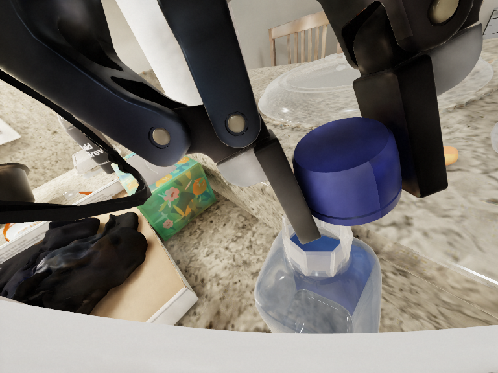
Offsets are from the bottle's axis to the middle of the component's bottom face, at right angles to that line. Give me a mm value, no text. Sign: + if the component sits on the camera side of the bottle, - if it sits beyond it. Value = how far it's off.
-10.9
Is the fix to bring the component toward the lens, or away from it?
Toward the lens, 10.9 mm.
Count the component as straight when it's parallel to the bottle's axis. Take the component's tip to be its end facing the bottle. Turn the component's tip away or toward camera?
toward
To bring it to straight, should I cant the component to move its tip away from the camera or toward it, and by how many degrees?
Tip toward the camera, 5°
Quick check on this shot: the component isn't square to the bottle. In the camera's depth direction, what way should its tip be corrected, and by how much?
Toward the camera, 5°
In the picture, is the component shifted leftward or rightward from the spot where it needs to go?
It's shifted rightward.
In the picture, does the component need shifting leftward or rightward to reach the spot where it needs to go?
It needs shifting leftward.
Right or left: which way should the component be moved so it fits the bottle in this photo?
left
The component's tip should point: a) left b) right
a
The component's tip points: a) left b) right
b
